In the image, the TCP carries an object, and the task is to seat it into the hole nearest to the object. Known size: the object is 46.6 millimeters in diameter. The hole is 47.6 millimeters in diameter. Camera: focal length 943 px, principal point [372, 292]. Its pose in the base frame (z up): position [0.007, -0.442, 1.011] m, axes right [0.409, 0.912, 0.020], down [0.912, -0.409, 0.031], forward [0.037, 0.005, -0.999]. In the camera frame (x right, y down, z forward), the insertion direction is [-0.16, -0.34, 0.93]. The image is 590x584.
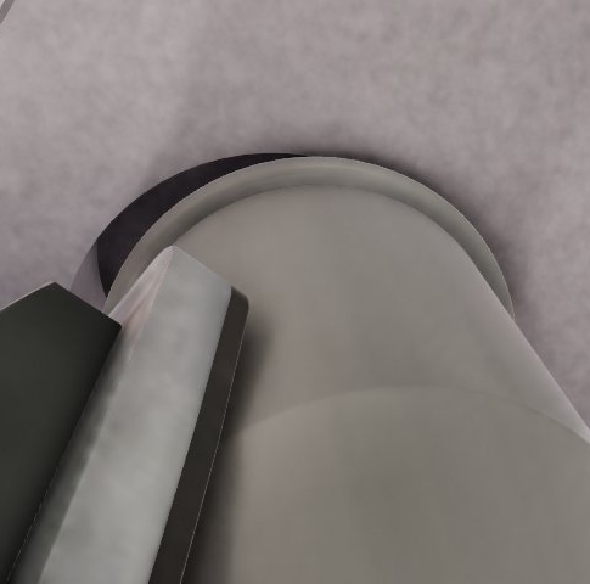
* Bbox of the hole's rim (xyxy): [60, 153, 469, 528]
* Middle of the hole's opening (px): [272, 354]
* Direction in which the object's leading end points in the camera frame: [-0.16, -0.34, 0.93]
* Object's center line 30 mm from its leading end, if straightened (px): [346, 500]

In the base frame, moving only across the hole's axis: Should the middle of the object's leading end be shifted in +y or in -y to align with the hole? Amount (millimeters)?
-y, 4.3 mm

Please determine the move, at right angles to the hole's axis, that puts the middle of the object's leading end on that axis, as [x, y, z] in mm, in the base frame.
[-0.6, -4.3, 0.2]
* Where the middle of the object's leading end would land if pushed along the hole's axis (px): [308, 344]

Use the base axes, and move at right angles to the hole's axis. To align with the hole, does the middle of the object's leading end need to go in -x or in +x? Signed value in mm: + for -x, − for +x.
0.6
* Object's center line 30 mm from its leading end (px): [347, 497]

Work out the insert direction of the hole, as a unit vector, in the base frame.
[-0.35, 0.00, -0.94]
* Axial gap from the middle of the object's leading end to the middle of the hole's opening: 3.2 mm
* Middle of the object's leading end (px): [311, 355]

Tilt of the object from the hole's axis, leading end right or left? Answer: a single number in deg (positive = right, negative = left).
0
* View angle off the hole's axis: 24°

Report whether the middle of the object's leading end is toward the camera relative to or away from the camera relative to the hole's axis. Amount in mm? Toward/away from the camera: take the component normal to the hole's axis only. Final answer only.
Toward, 0.4 mm

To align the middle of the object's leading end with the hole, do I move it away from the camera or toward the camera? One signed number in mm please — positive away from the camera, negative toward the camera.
0.4

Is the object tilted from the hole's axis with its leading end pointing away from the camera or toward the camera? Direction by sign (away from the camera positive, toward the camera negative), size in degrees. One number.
0
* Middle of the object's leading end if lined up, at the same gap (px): [274, 366]
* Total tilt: 0°
